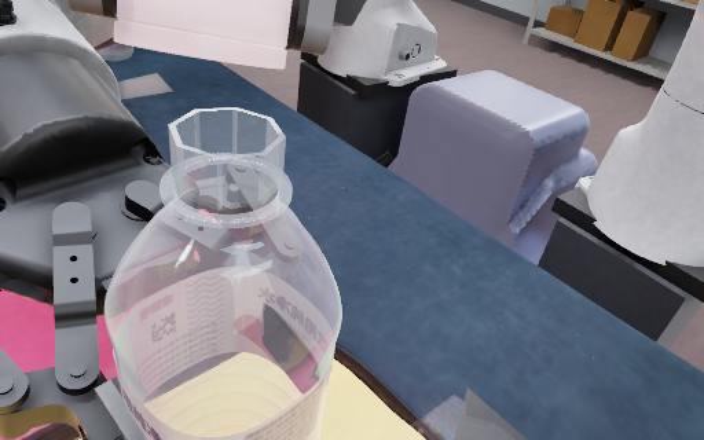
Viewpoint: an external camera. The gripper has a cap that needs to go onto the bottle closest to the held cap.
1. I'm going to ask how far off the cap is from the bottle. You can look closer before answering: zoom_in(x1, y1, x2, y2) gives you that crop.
zoom_in(0, 0, 350, 350)
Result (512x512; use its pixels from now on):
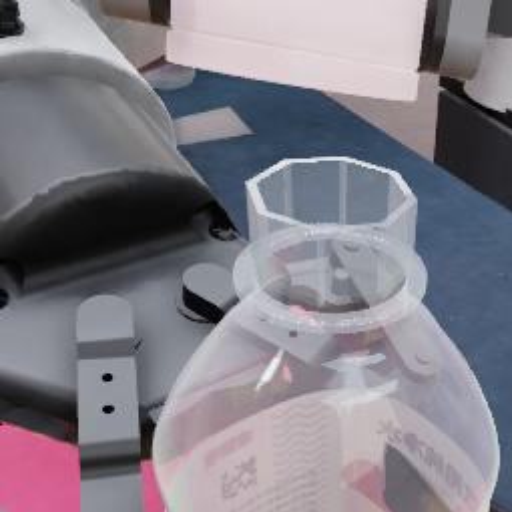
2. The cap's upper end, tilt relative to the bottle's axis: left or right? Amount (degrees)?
right, 6°
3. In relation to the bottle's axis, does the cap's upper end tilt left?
no
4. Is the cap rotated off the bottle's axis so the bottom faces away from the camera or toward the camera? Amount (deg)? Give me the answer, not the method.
toward, 17°
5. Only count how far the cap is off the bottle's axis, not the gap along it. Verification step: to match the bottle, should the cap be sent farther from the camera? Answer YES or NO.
YES
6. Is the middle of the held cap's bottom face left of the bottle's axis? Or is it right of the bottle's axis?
left
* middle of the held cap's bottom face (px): [296, 81]
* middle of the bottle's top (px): [333, 190]
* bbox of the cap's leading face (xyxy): [165, 59, 415, 101]
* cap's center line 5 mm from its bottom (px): [299, 41]
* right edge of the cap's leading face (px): [415, 100]
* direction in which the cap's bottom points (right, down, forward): [-0.17, 0.94, 0.29]
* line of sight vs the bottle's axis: 63°
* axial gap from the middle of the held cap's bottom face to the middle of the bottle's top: 19.9 mm
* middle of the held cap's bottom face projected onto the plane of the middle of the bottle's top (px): [301, 212]
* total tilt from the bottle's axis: 18°
